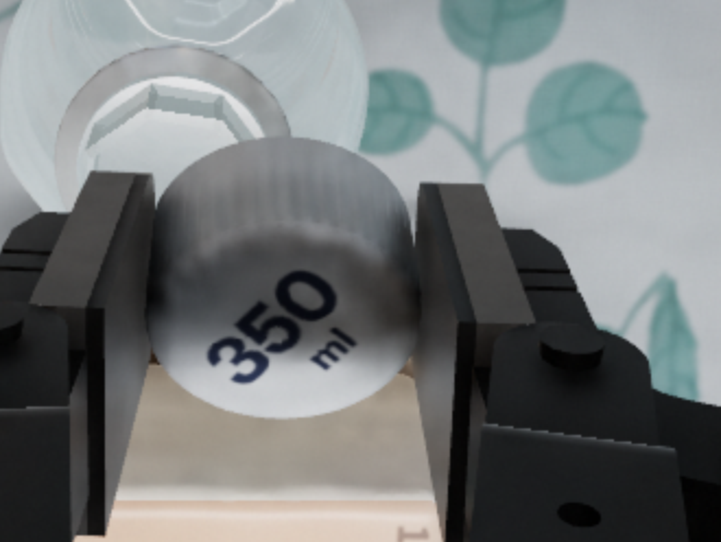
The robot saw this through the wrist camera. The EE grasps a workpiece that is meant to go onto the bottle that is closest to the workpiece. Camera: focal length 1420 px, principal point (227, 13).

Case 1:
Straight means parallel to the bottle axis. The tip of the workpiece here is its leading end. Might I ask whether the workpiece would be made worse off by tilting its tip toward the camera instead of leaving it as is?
Yes
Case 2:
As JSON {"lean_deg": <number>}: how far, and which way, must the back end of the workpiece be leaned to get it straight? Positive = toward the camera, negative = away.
{"lean_deg": 21}
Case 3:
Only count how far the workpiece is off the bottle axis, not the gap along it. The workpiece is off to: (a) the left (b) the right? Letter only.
b
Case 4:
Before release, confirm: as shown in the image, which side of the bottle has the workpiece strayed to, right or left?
Right
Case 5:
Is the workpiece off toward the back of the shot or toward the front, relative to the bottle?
Toward the front
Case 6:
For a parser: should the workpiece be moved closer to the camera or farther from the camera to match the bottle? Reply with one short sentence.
It should be moved farther from the camera.
